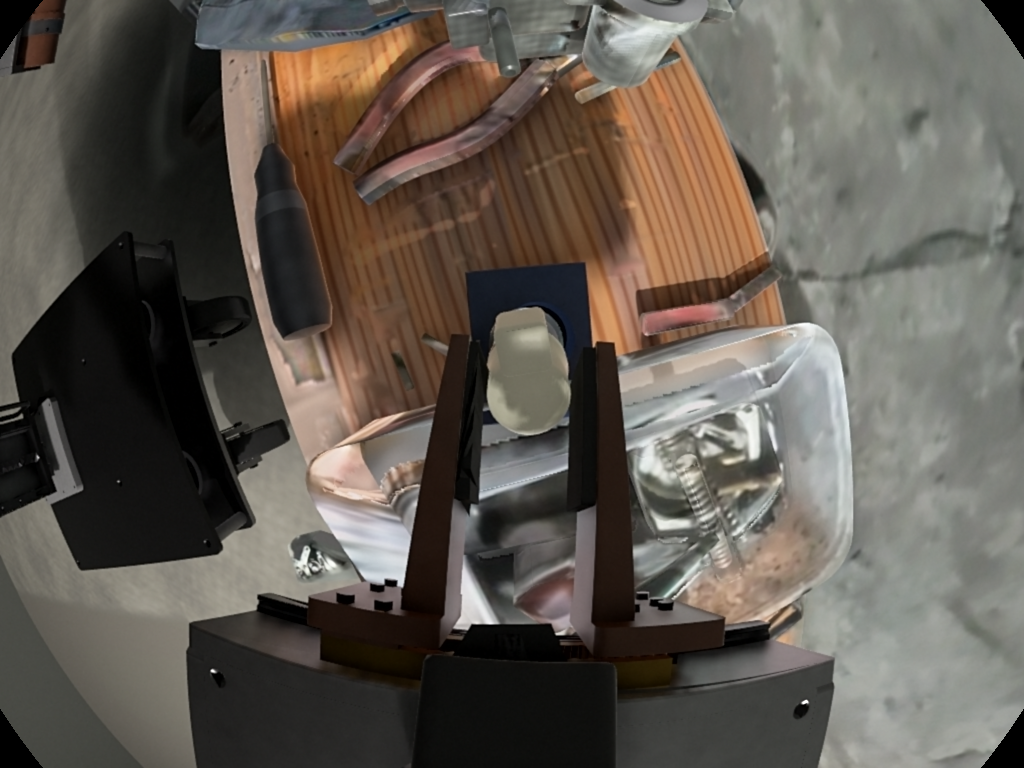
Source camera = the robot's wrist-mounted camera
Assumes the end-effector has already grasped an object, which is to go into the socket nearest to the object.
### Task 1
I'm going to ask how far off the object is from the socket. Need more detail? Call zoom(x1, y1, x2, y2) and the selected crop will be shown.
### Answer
zoom(460, 220, 670, 430)
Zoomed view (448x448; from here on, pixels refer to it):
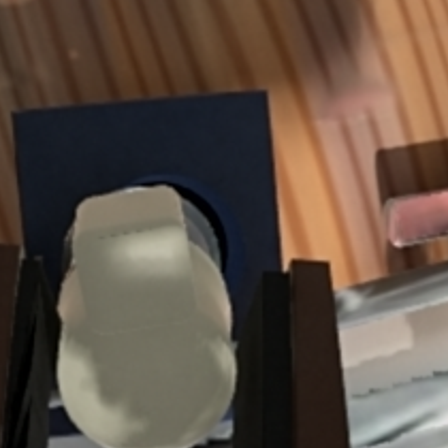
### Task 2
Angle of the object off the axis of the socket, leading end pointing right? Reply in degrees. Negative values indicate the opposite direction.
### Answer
+0.2
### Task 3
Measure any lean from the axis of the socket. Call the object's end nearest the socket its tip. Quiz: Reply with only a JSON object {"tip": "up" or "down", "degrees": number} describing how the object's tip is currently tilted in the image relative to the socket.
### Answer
{"tip": "up", "degrees": 18.9}
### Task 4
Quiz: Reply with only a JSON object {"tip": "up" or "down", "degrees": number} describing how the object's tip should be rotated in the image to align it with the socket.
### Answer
{"tip": "down", "degrees": 18.9}
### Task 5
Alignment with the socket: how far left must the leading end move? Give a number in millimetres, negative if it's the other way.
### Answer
-4.0
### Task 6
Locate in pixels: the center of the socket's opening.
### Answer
x=165, y=254
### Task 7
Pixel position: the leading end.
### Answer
x=140, y=262
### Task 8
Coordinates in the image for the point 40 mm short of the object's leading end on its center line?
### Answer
x=148, y=391
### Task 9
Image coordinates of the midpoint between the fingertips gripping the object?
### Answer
x=151, y=307
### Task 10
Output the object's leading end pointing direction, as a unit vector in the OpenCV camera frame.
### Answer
[0.01, -0.45, 0.89]
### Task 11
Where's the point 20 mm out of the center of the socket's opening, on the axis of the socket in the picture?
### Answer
x=173, y=259
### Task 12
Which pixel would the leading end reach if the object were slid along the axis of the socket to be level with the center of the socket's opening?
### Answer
x=140, y=261
